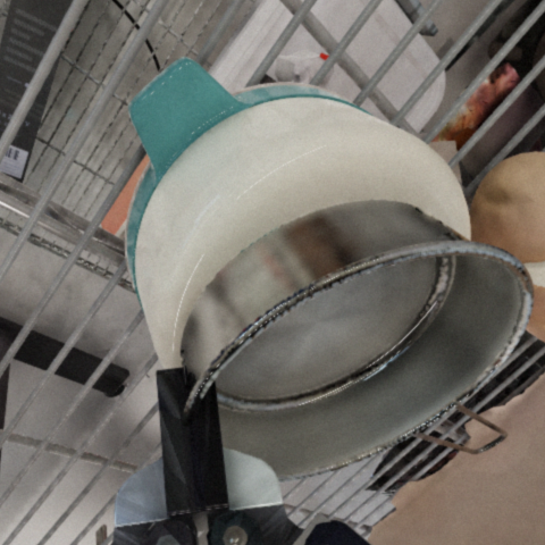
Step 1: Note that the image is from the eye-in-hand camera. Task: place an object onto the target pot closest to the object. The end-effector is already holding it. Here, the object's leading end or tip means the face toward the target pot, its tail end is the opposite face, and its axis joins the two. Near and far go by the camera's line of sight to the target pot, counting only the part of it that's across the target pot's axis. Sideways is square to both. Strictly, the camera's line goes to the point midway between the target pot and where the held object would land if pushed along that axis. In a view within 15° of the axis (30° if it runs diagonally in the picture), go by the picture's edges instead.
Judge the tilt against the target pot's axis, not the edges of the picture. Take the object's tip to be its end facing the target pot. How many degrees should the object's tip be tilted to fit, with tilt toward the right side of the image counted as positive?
-5.8°

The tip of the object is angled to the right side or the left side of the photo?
It is angled to the right side.

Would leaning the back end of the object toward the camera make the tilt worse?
No

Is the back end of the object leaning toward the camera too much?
No

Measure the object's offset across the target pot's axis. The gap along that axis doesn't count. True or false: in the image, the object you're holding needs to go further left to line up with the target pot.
False

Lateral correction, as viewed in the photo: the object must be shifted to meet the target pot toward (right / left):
Right

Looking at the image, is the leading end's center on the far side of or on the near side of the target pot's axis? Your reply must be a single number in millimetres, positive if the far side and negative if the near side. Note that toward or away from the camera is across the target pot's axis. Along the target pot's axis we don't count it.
-13.2

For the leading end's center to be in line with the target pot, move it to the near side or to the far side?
far side
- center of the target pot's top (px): (326, 311)
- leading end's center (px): (315, 318)
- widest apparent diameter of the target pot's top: 328 px
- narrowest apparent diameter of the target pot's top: 234 px
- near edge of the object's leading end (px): (247, 240)
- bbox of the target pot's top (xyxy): [173, 151, 468, 423]
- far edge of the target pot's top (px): (384, 386)
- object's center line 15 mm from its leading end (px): (336, 354)
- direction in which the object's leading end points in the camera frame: [-0.29, -0.72, 0.63]
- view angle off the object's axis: 54.7°
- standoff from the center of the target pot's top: 12.8 mm
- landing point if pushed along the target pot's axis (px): (298, 297)
